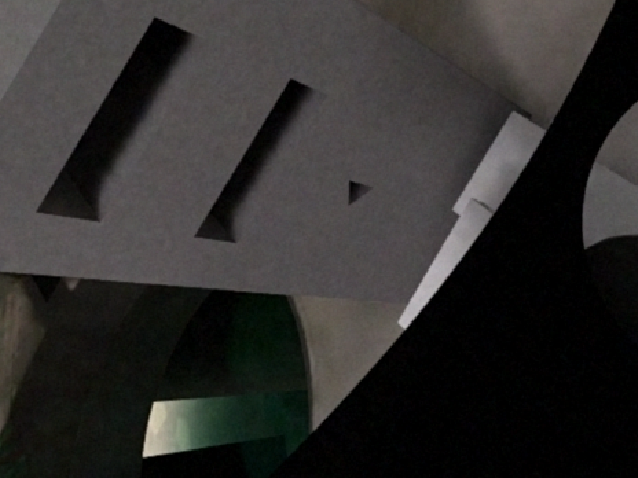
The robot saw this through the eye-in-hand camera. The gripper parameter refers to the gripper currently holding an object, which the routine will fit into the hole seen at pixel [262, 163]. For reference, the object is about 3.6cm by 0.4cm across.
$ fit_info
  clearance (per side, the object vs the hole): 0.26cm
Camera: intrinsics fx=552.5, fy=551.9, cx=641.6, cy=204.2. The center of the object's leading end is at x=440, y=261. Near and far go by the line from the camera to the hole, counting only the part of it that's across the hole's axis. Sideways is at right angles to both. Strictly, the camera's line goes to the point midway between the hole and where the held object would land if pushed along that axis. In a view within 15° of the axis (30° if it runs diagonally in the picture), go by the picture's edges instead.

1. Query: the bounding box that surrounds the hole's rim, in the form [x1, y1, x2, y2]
[193, 78, 328, 243]
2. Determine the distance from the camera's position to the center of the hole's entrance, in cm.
15.4 cm
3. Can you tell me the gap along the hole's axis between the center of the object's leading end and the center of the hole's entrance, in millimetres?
34.1
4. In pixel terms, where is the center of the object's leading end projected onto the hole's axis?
x=340, y=238
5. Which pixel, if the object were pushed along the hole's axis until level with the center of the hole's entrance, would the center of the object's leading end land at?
x=365, y=196
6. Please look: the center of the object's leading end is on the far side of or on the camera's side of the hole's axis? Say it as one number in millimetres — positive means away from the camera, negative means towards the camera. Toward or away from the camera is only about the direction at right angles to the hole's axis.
27.0
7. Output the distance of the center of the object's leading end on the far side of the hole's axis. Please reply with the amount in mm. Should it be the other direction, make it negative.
27.0
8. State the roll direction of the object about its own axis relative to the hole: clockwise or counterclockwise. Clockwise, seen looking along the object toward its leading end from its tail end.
Counterclockwise
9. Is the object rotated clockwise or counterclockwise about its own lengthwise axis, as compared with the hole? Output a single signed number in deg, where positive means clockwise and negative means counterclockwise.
-2.1
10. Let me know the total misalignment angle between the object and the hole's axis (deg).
1.4
